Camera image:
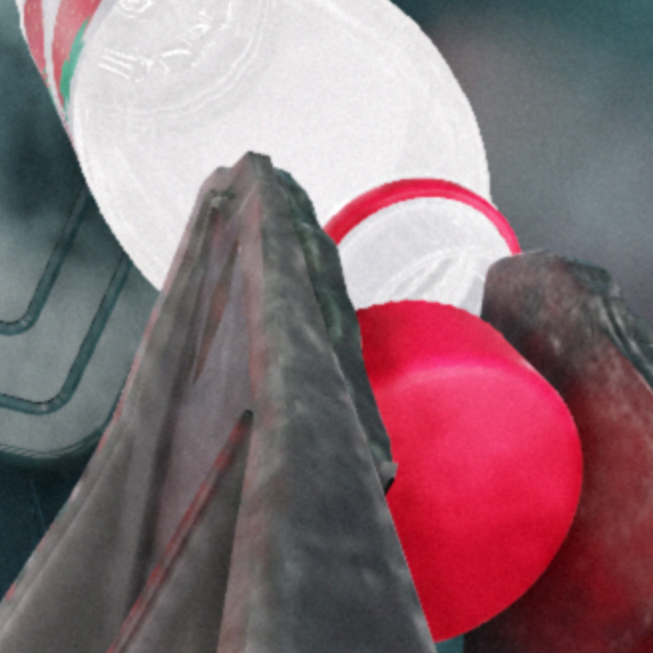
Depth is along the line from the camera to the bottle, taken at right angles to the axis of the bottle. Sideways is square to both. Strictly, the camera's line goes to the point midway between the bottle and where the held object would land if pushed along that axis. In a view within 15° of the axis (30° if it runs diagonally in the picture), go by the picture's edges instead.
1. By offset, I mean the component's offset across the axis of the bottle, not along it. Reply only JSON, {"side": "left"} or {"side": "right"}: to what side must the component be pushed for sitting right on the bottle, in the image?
{"side": "right"}
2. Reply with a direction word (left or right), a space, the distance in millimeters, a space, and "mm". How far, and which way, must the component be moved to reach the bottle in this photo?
right 12.7 mm
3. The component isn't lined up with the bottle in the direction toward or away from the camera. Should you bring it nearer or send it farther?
Farther
